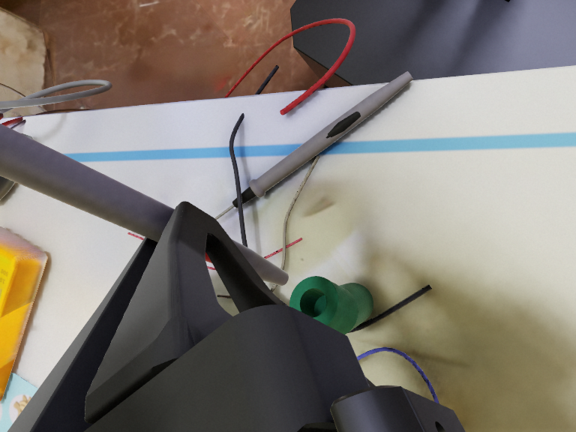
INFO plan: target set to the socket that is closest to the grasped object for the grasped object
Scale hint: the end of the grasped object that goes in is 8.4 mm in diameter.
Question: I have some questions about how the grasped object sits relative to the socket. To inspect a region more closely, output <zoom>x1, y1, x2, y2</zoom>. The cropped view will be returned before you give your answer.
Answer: <zoom>230, 210, 370, 350</zoom>
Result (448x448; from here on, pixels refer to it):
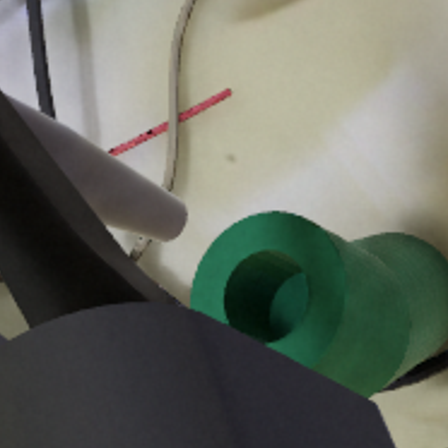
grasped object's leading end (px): [169, 219]
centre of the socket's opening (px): [265, 296]
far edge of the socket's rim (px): [227, 279]
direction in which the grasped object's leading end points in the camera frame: [0.56, 0.37, 0.74]
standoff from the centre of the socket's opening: 35 mm
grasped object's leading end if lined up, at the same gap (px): [141, 244]
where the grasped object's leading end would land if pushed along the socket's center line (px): [289, 275]

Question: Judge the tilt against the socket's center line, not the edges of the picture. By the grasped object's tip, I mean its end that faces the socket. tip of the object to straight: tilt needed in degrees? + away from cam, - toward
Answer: +5°

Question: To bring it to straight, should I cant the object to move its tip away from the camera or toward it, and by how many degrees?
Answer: Tip away from the camera, 5°

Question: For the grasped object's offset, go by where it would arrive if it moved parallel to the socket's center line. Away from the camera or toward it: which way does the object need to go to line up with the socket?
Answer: away

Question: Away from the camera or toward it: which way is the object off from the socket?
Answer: toward

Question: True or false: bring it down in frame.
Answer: True

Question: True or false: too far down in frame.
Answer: False
